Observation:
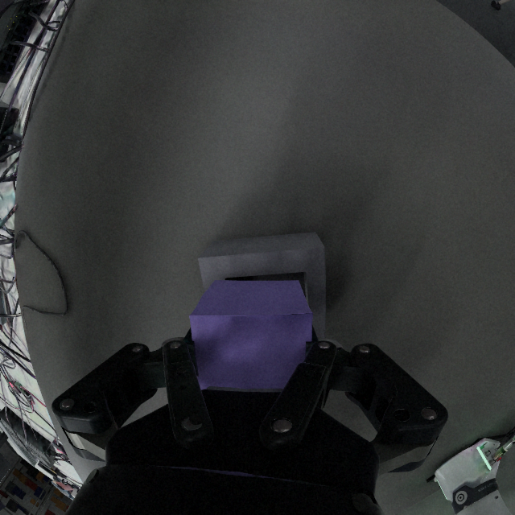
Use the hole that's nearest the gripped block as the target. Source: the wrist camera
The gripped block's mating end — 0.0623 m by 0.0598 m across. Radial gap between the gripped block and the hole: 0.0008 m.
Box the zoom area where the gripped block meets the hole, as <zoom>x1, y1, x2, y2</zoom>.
<zoom>150, 220, 350, 420</zoom>
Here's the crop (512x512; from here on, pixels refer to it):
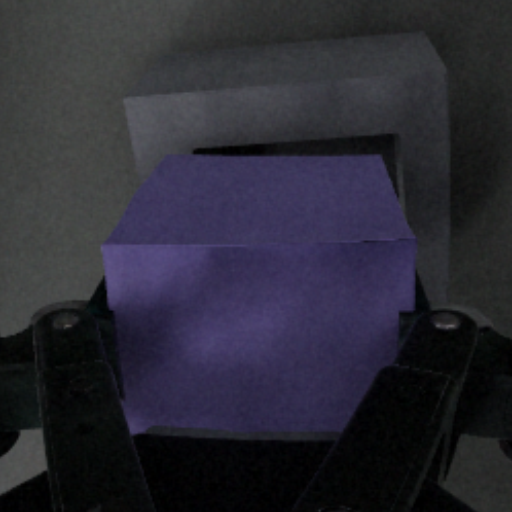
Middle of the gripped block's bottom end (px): (275, 252)
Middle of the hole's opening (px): (305, 230)
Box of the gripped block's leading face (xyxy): [164, 153, 385, 340]
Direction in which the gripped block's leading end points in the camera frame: [0.05, -0.17, 0.98]
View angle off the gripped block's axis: 24 degrees
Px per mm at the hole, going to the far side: 2.8
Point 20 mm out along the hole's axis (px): (302, 265)
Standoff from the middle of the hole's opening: 18.0 mm
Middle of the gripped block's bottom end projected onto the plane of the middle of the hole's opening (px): (280, 222)
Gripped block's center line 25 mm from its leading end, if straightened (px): (267, 304)
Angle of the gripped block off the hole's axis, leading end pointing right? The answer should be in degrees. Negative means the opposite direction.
-1
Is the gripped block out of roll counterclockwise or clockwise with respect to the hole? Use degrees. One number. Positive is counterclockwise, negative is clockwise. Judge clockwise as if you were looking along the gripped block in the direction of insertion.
-5
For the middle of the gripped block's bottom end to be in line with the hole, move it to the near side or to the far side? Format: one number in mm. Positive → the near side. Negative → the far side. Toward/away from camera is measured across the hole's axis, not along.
-1.8
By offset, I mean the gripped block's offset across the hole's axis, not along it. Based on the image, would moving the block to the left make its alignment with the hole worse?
Yes
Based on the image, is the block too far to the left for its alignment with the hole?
Yes
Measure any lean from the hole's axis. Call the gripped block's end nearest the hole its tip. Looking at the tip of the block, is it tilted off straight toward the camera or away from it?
Away
